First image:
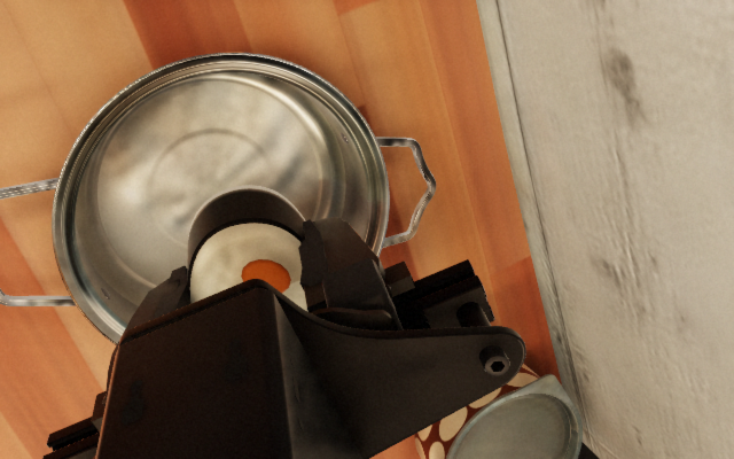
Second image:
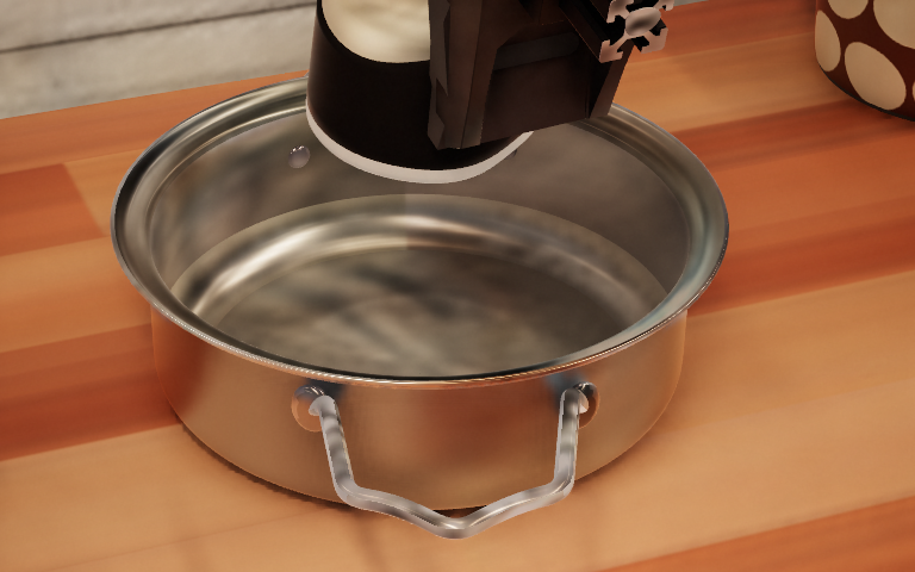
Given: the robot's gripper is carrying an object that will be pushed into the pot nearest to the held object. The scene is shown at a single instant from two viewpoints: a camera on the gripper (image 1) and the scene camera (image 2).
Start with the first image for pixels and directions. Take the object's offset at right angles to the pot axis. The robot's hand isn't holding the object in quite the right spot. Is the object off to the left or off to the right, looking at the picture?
It's off to the right.

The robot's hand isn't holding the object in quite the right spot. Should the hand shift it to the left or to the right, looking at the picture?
It should shift it to the left.

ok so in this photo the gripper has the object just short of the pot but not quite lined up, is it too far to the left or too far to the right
too far to the right

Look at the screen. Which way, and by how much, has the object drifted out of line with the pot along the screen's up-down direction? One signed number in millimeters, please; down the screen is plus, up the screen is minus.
+1 mm

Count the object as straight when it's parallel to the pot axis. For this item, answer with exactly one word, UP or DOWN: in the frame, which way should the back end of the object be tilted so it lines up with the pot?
UP

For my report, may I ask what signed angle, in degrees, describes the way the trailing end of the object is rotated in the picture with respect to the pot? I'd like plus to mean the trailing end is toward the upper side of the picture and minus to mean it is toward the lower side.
-6°

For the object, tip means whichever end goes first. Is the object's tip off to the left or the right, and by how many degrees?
The right, 10°

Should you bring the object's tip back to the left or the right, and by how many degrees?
The left, 10°
